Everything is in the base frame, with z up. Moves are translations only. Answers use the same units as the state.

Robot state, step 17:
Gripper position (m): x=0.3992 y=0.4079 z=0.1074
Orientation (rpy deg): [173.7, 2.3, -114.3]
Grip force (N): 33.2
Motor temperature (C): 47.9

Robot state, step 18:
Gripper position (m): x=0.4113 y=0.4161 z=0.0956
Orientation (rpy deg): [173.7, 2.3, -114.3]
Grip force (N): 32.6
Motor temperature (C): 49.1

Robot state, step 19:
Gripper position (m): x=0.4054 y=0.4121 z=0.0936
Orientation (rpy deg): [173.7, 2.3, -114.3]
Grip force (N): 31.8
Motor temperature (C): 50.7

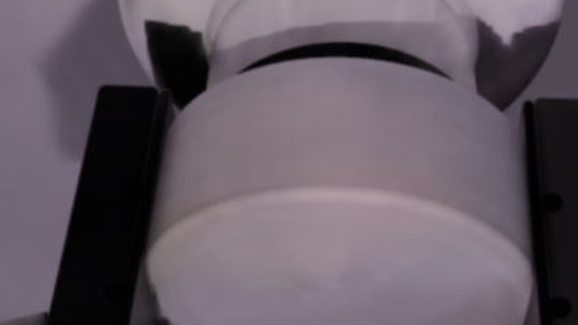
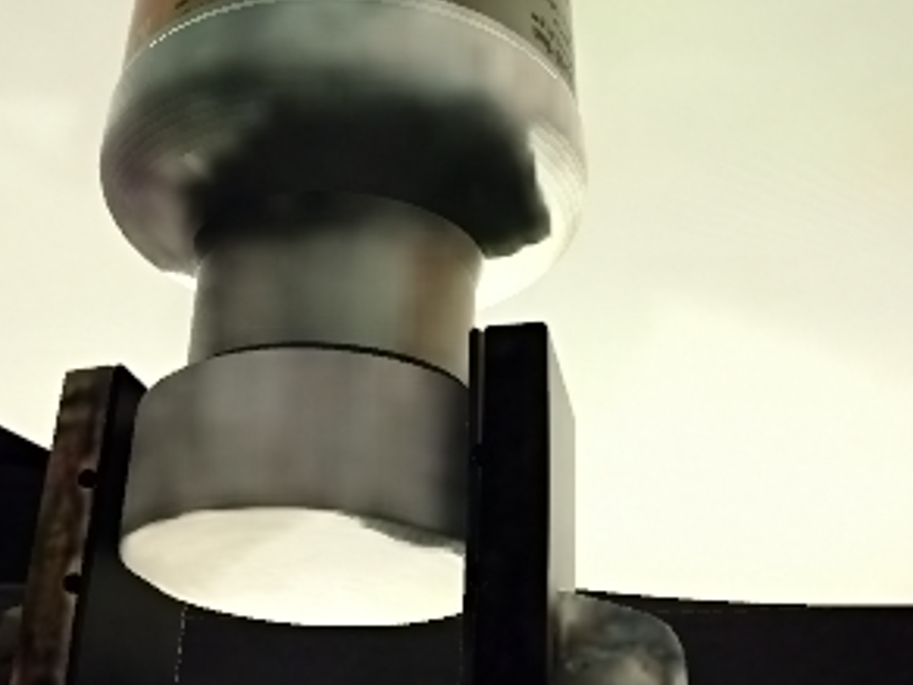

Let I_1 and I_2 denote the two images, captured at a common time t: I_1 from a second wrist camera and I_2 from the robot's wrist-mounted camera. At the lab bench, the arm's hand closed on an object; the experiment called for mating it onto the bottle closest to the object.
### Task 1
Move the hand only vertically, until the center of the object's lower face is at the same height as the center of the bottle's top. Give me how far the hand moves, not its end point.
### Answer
x=0.0000 y=0.0000 z=-0.0045
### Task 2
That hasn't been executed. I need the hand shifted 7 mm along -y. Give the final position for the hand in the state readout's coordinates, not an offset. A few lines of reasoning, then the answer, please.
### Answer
Now at x=0.4054 y=0.4121 z=0.0936
Move by x=0.0000 y=-0.0070 z=0.0000
x: 0.4054 + 0.0000 = 0.4054
y: 0.4121 - 0.0070 = 0.4051
z: 0.0936 + 0.0000 = 0.0936
=> x=0.4054 y=0.4051 z=0.0936
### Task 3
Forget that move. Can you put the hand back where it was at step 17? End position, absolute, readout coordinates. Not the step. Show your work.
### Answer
Now at x=0.4054 y=0.4121 z=0.0936
Move by x=-0.0062 y=-0.0042 z=0.0138
x: 0.4054 - 0.0062 = 0.3992
y: 0.4121 - 0.0042 = 0.4079
z: 0.0936 + 0.0138 = 0.1074
=> x=0.3992 y=0.4079 z=0.1074
